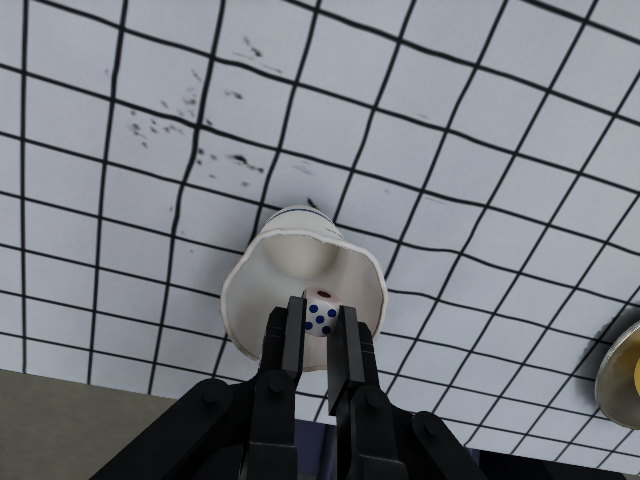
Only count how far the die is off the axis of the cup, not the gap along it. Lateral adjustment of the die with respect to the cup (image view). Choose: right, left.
Left
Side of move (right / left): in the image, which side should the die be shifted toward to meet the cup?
Left
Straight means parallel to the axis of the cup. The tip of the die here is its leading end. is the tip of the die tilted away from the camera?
yes
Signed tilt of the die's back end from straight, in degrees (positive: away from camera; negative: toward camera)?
-10°
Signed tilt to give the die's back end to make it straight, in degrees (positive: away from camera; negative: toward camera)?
+10°
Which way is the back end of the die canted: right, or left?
It's canted right.
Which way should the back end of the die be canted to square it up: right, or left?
It should be canted left.
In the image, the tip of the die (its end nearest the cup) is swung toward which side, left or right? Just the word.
left
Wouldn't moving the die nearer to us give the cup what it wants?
No
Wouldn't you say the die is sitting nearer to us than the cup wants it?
Yes
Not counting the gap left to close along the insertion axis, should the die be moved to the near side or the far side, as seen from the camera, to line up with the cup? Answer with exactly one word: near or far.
far
